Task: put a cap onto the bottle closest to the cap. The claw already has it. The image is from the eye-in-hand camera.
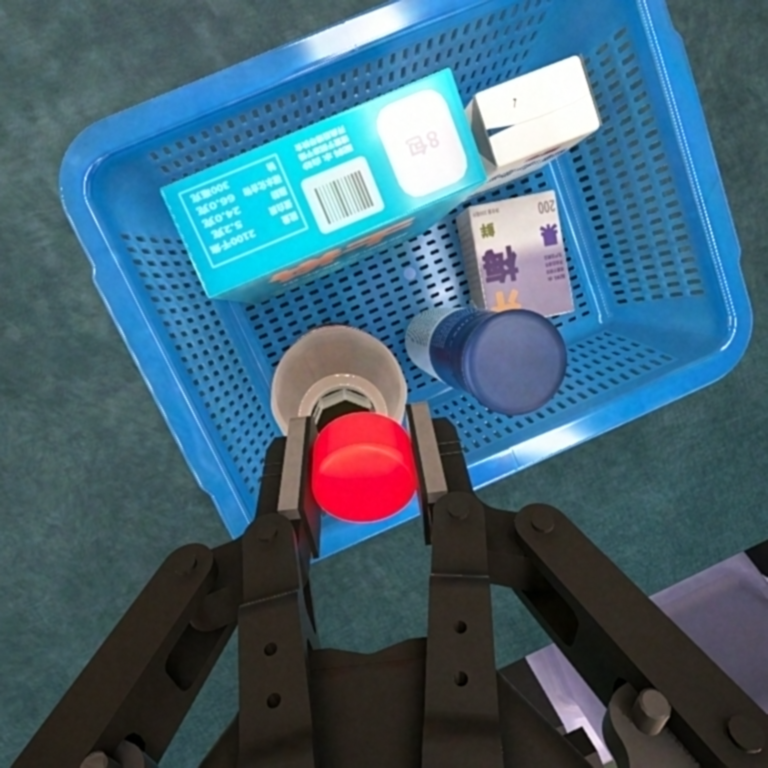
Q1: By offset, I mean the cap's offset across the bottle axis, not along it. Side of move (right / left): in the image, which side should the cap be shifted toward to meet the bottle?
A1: Left
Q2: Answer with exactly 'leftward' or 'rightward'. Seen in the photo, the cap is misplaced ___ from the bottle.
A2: rightward
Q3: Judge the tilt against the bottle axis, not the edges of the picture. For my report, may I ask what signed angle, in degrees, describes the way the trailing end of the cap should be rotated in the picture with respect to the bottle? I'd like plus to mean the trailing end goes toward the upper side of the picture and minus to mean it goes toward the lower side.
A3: +25°
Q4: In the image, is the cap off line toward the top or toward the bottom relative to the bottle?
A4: Toward the bottom
